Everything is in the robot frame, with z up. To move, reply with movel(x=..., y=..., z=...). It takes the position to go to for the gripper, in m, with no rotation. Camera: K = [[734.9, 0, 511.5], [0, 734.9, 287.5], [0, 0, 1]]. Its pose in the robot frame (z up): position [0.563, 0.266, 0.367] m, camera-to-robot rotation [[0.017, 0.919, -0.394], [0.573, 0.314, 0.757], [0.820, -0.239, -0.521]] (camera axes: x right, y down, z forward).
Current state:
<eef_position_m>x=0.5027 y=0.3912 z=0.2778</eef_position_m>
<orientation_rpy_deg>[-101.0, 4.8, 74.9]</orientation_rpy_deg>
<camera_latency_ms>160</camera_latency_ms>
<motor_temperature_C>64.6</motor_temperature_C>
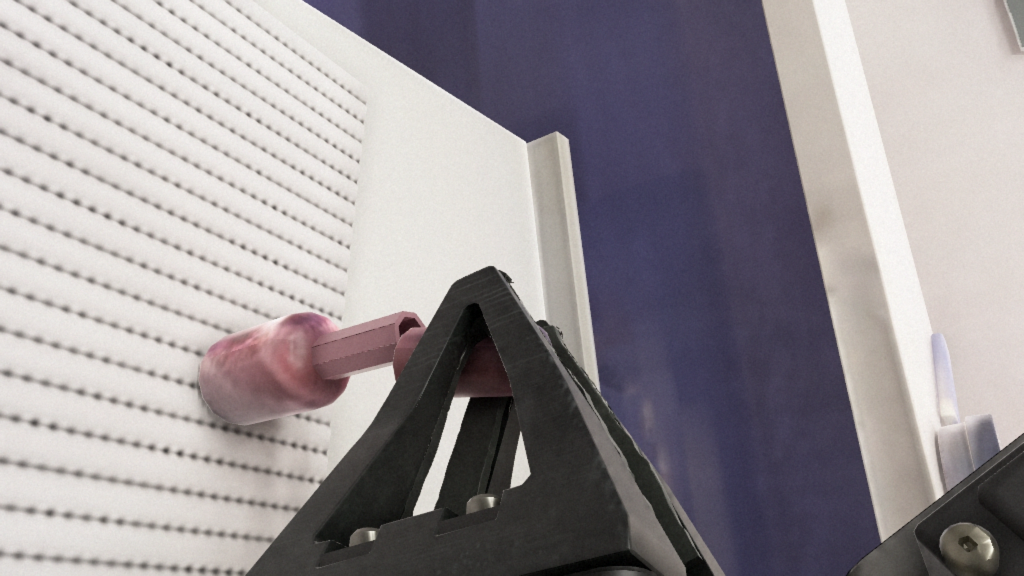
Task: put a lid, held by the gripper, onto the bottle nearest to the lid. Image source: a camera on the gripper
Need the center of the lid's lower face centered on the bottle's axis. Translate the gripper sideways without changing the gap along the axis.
movel(x=0.4931, y=0.3962, z=0.2778)

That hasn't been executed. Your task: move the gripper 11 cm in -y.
movel(x=0.5027, y=0.2812, z=0.2778)
